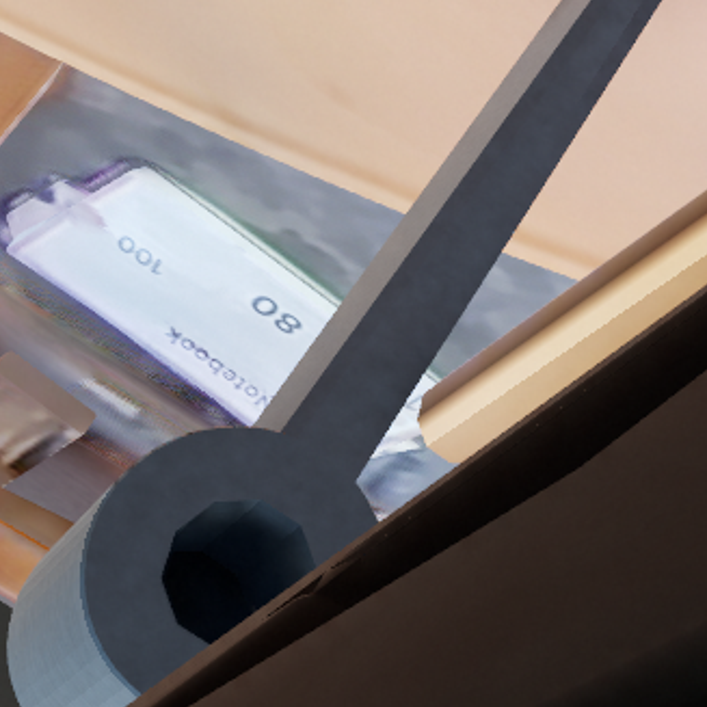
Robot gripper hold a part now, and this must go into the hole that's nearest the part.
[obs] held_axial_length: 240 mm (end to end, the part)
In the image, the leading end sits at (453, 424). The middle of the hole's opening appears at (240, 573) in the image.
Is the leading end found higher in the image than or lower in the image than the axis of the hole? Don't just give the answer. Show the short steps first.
Leading end at (453, 424), hole at (240, 573)
Gap along the axis ≈ 26.7 mm
Pushed straight in, it lands at (346, 504)
Its miss has a component of 79.2 px toward the top of the picture
Scale that way ≈ 14.14 px/mm
Offset = 79.2 / 14.14 = 5.6 mm
Final answer: Higher

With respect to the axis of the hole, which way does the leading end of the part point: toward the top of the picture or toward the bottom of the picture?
Down

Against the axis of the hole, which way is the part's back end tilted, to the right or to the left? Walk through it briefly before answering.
Leading end at (453, 424)
30 mm back along its center line: (672, 274)
If it were straight, that would be at (609, 309)
The difference has a component of 63.0 px to the right
At about 17.29 px/mm, that's 63.0 / 17.29 = 3.6 mm
Its back end leans asin(3.6 / 30) = 7° that way, so its leading end points to the left
Final answer: Right

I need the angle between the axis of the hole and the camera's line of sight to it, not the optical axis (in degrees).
15°

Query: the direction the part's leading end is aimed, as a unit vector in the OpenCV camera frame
[-0.56, 0.37, 0.74]
